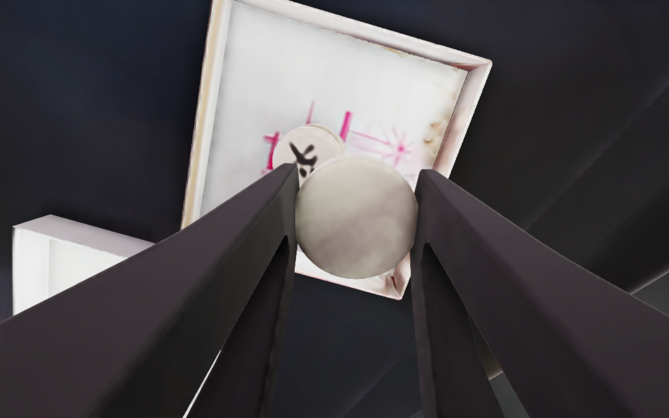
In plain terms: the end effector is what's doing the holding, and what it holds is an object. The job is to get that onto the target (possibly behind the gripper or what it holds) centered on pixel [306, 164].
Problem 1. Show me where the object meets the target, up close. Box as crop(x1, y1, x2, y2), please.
crop(210, 80, 480, 350)
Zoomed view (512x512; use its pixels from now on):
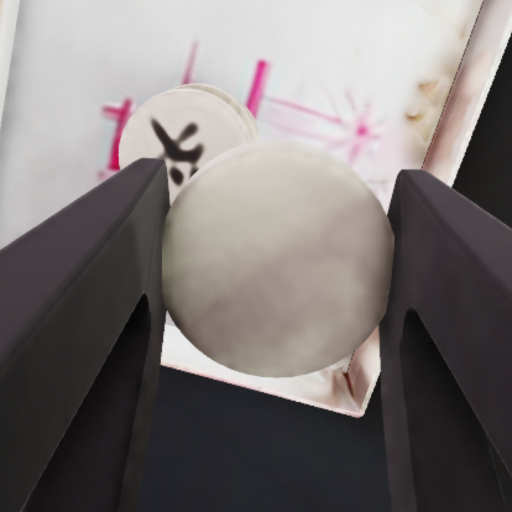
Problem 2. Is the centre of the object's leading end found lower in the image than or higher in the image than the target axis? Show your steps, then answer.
Leading end at (274, 245), target at (183, 159)
Gap along the axis ≈ 45.1 mm
Pushed straight on, it lands at (271, 180)
Its miss has a component of 19.4 px down in the image
Scale that way ≈ 5.04 px/mm
Offset = 19.4 / 5.04 = 3.8 mm
Final answer: Lower
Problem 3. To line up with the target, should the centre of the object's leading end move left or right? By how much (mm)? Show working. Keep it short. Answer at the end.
Leading end at (274, 245), target at (183, 159)
Gap along the axis ≈ 45.1 mm
Pushed straight on, it lands at (271, 180)
Its miss has a component of 87.9 px right
Scale that way ≈ 5.06 px/mm
Offset = 87.9 / 5.06 = 17.4 mm
Final answer: Left, 17.4 mm
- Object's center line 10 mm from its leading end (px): (275, 269)
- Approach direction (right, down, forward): [0.05, -0.28, 0.96]
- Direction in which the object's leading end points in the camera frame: [0.06, -0.27, 0.96]
